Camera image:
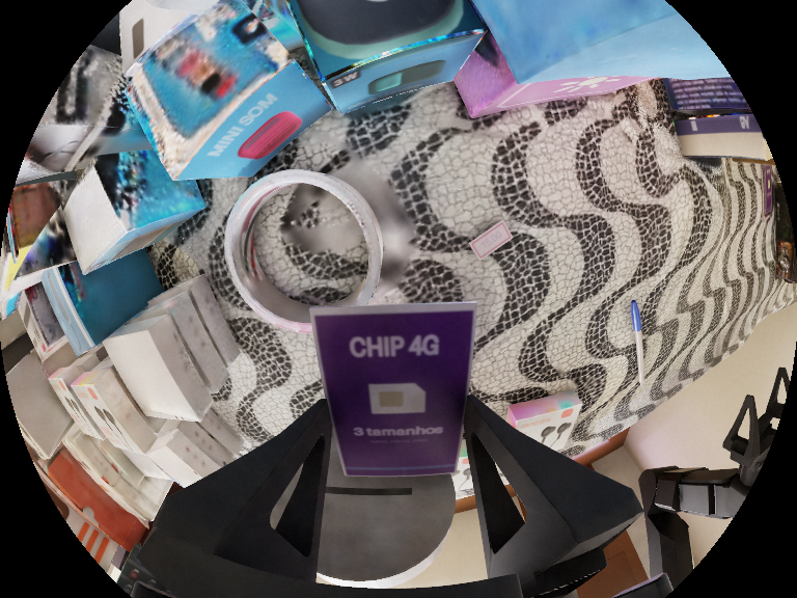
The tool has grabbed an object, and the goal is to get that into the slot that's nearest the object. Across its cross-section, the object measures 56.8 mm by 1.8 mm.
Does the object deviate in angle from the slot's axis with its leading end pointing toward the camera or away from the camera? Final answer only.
toward
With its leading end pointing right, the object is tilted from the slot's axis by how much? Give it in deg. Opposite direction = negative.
-1
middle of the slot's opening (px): [358, 491]
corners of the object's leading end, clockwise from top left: [345, 473], [455, 470], [455, 472], [345, 475]
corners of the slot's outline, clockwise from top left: [307, 484], [411, 487], [412, 494], [306, 491]
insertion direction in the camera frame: [0.03, 0.92, 0.38]
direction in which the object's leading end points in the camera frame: [0.03, 0.95, 0.31]
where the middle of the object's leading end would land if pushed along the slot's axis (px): [401, 490]
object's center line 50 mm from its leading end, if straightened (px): [396, 409]
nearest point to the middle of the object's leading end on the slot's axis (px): [353, 476]
